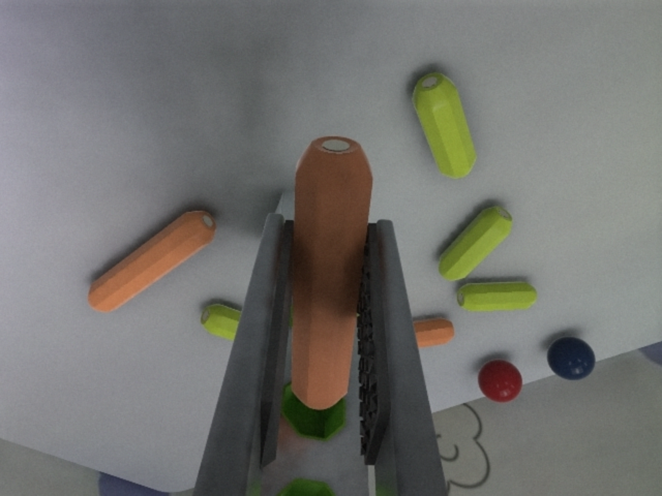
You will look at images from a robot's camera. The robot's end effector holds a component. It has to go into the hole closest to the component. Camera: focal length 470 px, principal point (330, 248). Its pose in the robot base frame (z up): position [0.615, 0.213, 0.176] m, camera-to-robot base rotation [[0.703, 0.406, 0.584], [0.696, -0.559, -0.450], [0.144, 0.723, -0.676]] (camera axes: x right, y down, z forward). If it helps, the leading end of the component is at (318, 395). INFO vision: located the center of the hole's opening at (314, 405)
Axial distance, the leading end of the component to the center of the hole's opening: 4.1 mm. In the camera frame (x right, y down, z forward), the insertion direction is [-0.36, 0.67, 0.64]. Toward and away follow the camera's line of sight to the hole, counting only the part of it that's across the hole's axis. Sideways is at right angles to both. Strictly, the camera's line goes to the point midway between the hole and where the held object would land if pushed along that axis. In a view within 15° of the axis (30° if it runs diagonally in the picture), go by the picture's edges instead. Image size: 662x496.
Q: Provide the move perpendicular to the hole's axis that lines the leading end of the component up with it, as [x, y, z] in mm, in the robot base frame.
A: [-0.2, -0.1, 1.5]
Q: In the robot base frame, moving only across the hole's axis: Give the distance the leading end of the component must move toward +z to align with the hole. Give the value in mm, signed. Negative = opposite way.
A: 1.5
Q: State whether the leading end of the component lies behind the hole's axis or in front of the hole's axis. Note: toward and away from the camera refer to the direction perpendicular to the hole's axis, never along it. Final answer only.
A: Behind
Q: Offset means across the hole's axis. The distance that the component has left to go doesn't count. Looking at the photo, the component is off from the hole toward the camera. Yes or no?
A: No
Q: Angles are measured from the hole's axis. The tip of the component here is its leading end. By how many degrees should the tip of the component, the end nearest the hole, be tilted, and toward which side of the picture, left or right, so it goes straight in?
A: 20° to the left
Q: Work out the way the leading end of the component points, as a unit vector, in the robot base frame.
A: [0.62, -0.76, 0.20]
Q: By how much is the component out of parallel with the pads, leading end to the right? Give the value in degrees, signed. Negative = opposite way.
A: 0
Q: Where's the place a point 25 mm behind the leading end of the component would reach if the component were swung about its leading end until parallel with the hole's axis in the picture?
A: (348, 353)
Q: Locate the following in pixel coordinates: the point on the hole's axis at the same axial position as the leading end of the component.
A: (318, 399)
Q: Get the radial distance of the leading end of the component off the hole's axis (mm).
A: 1.6
